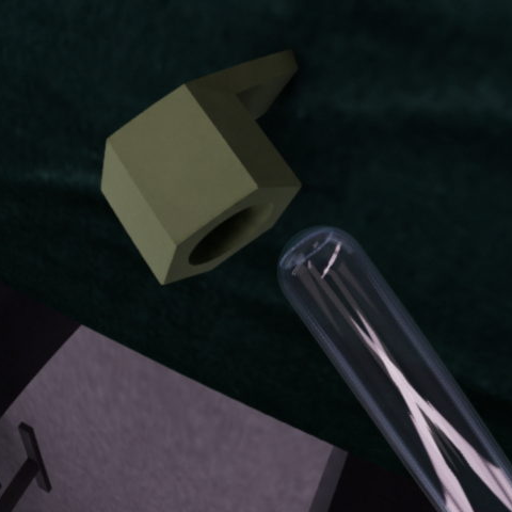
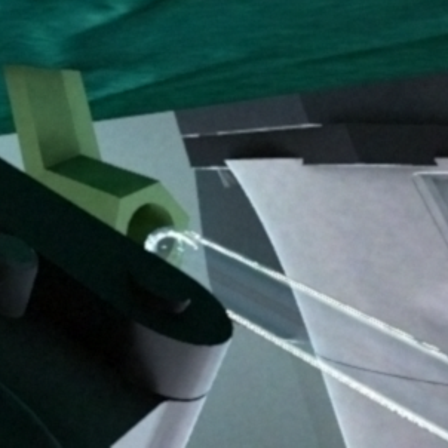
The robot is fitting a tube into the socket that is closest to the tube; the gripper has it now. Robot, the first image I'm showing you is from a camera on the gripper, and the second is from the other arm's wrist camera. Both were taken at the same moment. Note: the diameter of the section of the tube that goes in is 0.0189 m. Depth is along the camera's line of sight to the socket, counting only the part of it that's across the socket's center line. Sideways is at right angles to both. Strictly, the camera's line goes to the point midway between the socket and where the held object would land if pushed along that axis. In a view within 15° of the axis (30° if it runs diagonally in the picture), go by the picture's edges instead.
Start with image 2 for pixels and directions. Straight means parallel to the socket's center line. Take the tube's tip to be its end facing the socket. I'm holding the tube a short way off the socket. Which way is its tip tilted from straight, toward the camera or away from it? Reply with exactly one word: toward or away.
away
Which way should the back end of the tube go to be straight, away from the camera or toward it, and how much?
Away from the camera, 2 degrees.
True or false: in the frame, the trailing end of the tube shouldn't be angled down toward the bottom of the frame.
True
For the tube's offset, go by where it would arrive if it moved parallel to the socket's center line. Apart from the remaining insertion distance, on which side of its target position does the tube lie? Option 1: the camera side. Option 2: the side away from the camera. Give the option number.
1
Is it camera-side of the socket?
Yes.
